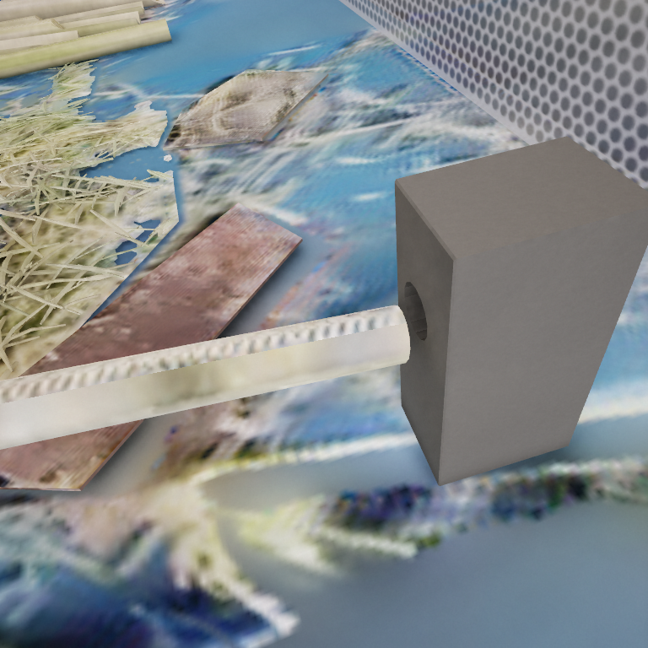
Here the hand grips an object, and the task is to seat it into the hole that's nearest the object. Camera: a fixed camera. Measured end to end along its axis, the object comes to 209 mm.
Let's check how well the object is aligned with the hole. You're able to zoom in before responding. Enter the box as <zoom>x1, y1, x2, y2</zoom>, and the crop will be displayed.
<zoom>170, 200, 480, 510</zoom>
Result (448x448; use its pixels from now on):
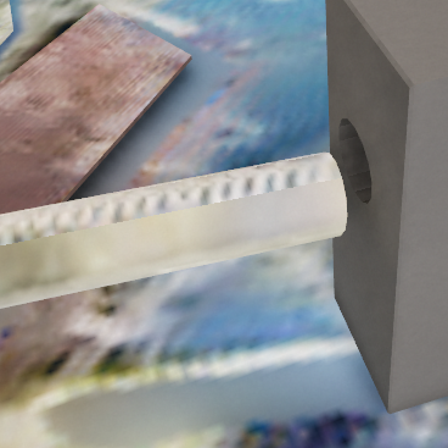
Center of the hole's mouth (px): [354, 160]
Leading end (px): [333, 193]
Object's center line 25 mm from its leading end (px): [220, 216]
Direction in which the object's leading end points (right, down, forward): [0.97, -0.19, 0.18]
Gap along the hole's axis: 7 mm
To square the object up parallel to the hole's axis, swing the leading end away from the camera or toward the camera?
Toward
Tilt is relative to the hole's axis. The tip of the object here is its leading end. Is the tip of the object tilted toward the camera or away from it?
away
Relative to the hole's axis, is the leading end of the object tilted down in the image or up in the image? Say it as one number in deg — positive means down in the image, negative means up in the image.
4
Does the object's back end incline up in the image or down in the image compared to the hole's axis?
Up
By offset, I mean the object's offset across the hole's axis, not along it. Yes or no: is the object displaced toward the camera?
Yes
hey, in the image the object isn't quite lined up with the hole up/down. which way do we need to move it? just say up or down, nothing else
up
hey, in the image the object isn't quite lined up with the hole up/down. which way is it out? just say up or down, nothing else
down
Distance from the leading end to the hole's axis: 6 mm
